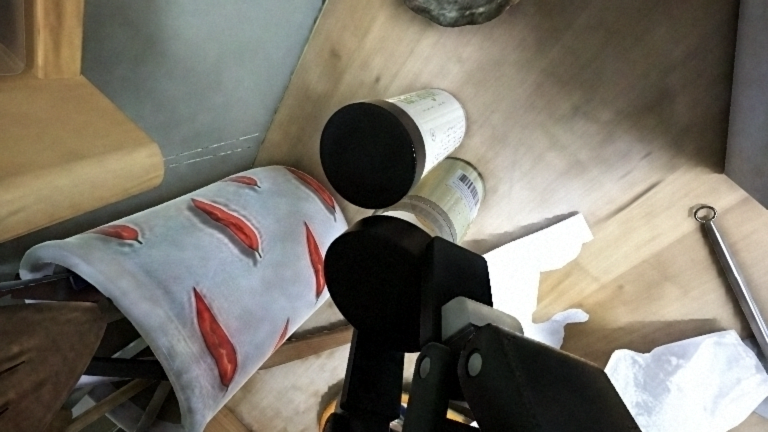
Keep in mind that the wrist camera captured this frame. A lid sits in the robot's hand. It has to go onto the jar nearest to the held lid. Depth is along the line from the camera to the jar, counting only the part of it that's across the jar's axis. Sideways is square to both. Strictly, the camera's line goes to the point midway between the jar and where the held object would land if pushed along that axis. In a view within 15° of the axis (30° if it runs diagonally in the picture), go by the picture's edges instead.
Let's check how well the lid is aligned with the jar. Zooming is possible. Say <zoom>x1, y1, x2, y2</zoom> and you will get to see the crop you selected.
<zoom>250, 92, 590, 432</zoom>
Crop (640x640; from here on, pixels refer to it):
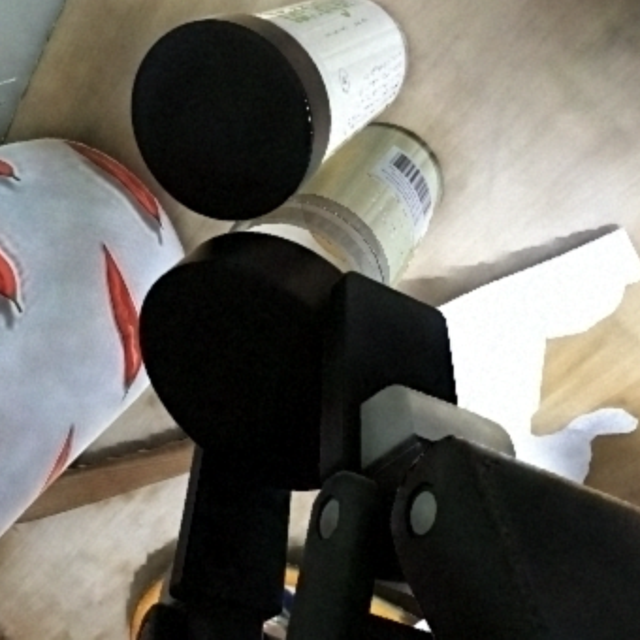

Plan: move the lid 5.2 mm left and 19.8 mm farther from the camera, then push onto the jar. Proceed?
Not yet. Swing the lid's back end 3 degrees right and 6 degrees closer to the camera, pivoting on its leading end. Then make that move, and push it straight on.
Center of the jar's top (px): (287, 297)
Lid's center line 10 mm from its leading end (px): (251, 375)
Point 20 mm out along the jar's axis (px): (256, 334)
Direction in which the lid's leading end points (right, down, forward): [0.51, -0.42, 0.75]
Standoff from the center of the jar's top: 42.4 mm
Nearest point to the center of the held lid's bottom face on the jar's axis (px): (214, 385)
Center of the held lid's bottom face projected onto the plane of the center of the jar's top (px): (341, 260)
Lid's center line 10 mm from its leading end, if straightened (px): (256, 374)
